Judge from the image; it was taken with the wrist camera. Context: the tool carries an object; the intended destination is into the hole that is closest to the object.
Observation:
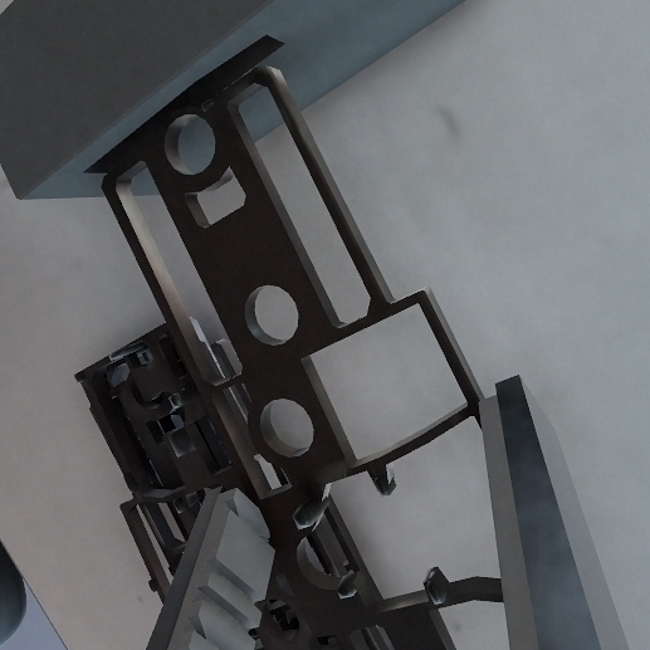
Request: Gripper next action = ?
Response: It's lined up and straight, so guide it straight in.
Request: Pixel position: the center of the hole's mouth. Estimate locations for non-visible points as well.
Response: [176, 111]
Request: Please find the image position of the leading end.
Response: [176, 115]
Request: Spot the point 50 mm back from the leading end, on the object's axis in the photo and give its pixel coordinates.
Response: [308, 386]
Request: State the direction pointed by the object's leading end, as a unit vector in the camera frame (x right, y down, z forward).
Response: [-0.44, -0.89, 0.07]
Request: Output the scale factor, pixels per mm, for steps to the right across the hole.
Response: 6.1
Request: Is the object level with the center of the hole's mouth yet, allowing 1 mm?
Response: yes
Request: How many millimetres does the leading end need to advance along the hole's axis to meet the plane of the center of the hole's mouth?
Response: 0.6 mm
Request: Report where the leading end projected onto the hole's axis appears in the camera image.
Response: [177, 114]
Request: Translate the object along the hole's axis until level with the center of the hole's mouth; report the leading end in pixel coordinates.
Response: [174, 112]
